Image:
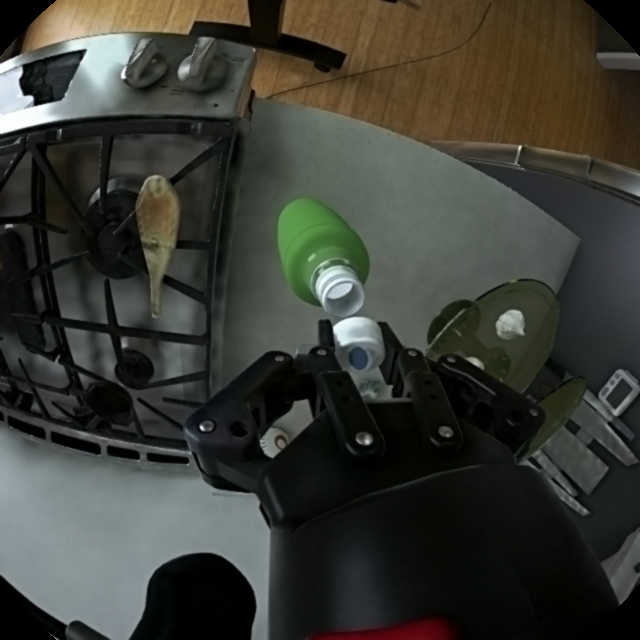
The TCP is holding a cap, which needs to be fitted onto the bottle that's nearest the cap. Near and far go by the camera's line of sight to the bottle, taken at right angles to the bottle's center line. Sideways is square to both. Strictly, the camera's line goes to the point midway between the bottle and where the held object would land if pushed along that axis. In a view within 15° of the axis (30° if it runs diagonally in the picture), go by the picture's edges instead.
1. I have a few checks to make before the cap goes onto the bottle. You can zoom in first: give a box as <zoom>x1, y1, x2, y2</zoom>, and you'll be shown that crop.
<zoom>260, 230, 400, 370</zoom>
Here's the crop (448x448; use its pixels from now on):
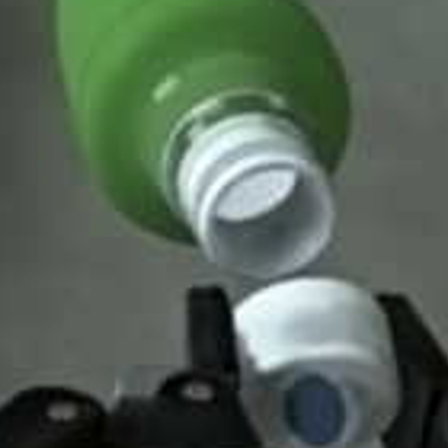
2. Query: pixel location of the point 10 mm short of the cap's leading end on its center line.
x=311, y=381
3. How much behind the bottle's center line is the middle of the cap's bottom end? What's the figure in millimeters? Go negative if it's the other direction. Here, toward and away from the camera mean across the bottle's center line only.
15.0
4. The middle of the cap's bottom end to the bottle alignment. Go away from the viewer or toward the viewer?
Toward
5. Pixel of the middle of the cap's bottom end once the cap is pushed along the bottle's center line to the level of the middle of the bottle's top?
x=283, y=294
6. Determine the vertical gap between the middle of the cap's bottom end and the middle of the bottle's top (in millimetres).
15.1
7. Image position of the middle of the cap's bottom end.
x=304, y=338
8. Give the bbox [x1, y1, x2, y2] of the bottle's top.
[202, 161, 339, 284]
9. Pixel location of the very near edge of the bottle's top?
x=244, y=169
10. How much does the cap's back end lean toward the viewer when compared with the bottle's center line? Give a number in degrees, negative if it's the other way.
-7
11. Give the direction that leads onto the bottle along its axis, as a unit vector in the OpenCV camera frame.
[-0.17, -0.52, 0.83]
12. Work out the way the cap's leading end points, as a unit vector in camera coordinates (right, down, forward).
[-0.03, -0.69, 0.72]
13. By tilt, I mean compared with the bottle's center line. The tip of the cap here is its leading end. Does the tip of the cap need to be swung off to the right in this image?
No.
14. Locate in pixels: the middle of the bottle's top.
x=272, y=225
